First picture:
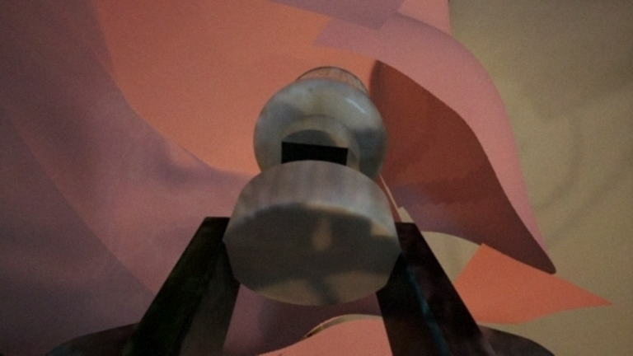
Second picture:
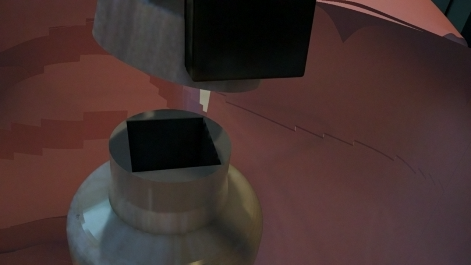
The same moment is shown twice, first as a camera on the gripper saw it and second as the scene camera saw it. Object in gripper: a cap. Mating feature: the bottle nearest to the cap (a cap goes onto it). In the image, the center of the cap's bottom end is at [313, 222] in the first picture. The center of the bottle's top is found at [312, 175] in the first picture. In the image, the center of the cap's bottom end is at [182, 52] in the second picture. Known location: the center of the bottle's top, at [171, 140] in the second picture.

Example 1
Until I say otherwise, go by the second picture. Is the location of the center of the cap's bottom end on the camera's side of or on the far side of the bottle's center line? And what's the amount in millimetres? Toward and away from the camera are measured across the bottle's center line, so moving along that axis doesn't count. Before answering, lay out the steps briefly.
The second picture: leading end at [182, 52], bottle at [171, 140]
The first picture: leading end at [313, 222], bottle at [312, 175]
Let g be the gap along the axis, d the offset away from the second picture's camera, and s the offset to the right in the second picture
s ≈ 1.6 mm
In the second picture it looks 20.2 mm out along the axis: 0.81 g + 0.59 d - 0.01 s = 20.2
In the first picture it looks 2.6 mm across the axis (right is positive): 1.0 d - 0.05 s = 2.6
Solving: g = 23.0 mm, d = 2.7 mm
Answer: 2.7 mm to the far side

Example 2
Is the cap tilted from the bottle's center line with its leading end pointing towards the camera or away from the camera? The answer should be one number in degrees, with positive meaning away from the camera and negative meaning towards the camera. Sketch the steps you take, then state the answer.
Leading end at [182, 52]
10 mm back along its center line: [194, 9]
If it were straight, that would be at [184, 8]
The difference has a component of 1.5 px away from the camera
At about 1.5 px/mm, that's 1.5 / 1.5 = 1.0 mm
Its rear end leans asin(1.0 / 10) = 6° that way, so its leading end points towards the camera
Answer: -6

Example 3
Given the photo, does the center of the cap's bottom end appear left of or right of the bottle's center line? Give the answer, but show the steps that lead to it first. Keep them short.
Leading end at [182, 52], bottle at [171, 140]
Gap along the axis ≈ 23.1 mm
Pushed straight on, it lands at [178, 135]
Its miss has a component of 6.4 px right
Scale that way ≈ 3.94 px/mm
Offset = 6.4 / 3.94 = 1.6 mm
Answer: right
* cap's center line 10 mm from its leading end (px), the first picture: [311, 256]
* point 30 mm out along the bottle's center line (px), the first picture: [300, 231]
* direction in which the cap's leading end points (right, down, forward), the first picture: [0.03, -0.64, 0.77]
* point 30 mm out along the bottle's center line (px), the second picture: [175, 26]
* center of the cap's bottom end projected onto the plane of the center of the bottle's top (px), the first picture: [319, 181]

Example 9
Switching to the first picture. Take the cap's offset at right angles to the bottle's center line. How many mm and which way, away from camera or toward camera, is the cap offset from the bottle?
1.8 mm away from the camera.
